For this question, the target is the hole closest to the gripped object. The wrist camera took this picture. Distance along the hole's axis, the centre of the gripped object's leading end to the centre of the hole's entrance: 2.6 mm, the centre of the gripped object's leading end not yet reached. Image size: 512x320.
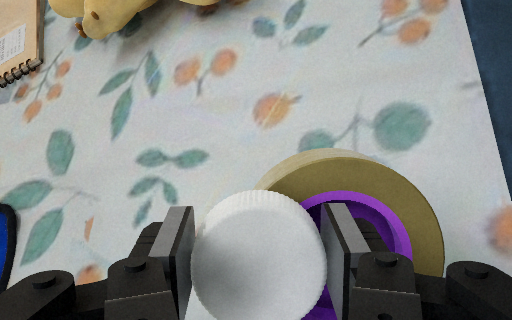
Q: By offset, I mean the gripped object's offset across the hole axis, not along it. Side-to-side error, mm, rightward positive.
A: -25.0 mm
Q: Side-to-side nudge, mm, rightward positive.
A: 25.0 mm
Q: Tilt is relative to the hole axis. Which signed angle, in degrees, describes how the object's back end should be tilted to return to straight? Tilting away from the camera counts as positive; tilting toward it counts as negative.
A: -4°
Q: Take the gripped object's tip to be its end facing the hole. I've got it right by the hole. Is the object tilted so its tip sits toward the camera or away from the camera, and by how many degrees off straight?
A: Tip toward the camera, 4°
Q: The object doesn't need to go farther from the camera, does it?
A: Yes, it does.
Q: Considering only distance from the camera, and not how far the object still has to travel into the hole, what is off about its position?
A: It is too close to the camera
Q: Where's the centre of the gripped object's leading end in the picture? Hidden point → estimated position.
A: (258, 250)
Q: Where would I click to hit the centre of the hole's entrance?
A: (340, 261)
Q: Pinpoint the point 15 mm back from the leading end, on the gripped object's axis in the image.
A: (258, 269)
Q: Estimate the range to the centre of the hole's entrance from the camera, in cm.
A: 17.2 cm
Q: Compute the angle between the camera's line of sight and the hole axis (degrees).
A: 21 degrees
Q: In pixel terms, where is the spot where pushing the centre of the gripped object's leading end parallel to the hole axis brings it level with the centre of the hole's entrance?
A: (258, 248)
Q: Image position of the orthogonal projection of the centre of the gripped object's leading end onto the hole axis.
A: (341, 264)
